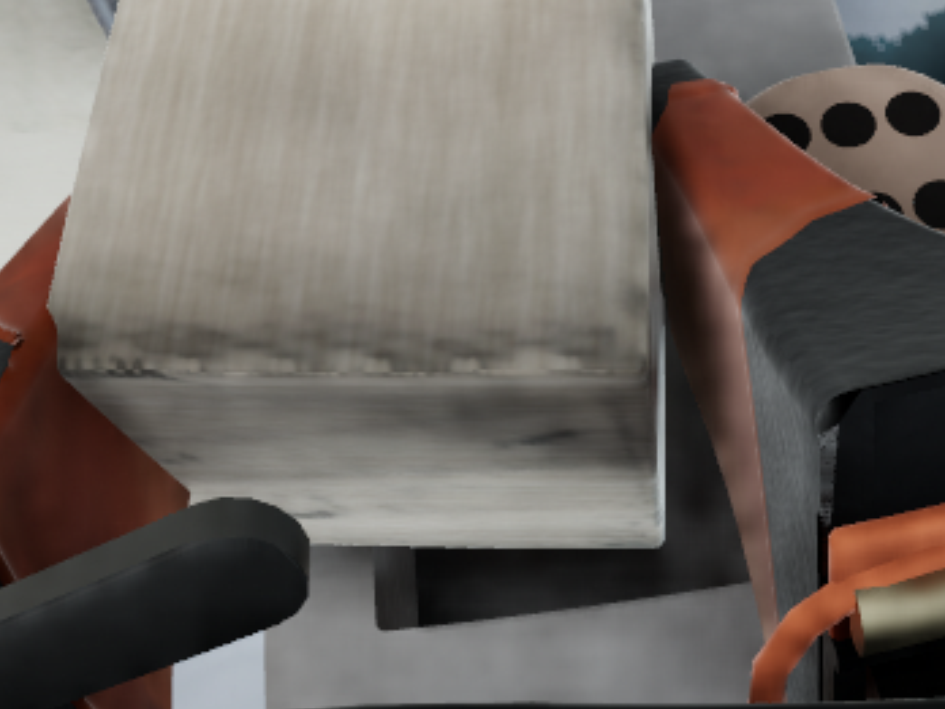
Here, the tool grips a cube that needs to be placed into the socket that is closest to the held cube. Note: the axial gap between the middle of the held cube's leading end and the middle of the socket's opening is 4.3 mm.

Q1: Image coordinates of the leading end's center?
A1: (449, 339)

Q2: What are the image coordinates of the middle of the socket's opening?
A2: (589, 384)

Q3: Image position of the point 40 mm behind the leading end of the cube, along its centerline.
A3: (372, 149)

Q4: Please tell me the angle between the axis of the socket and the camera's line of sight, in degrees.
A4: 27 deg

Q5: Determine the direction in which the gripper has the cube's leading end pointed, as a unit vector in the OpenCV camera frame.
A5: [0.17, 0.50, 0.85]

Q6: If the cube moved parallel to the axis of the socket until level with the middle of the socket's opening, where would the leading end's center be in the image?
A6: (456, 357)

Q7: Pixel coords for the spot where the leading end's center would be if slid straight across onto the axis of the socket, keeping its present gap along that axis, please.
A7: (585, 367)

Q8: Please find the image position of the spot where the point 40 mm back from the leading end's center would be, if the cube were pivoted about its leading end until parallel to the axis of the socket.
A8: (368, 121)

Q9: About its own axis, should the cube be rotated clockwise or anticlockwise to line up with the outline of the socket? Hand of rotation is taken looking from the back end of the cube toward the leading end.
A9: anticlockwise

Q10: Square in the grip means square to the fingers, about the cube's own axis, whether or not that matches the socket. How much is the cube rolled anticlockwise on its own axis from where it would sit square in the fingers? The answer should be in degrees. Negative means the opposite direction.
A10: -11

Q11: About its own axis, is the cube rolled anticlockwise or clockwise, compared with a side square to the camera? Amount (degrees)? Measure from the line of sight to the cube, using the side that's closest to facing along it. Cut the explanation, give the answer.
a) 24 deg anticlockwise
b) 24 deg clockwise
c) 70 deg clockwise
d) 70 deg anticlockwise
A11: b

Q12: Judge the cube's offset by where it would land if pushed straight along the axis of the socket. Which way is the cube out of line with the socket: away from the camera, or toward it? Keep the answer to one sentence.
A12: It is out of line away from the camera.

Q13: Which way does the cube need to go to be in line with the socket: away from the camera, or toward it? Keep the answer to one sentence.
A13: It needs to go toward the camera.

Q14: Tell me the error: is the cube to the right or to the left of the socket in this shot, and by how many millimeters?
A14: To the left, 14 millimeters

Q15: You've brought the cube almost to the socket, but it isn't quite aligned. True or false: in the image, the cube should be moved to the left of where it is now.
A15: False

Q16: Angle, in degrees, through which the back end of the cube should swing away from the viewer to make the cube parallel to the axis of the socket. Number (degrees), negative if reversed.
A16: 4

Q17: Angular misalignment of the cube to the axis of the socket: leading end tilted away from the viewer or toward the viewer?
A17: away
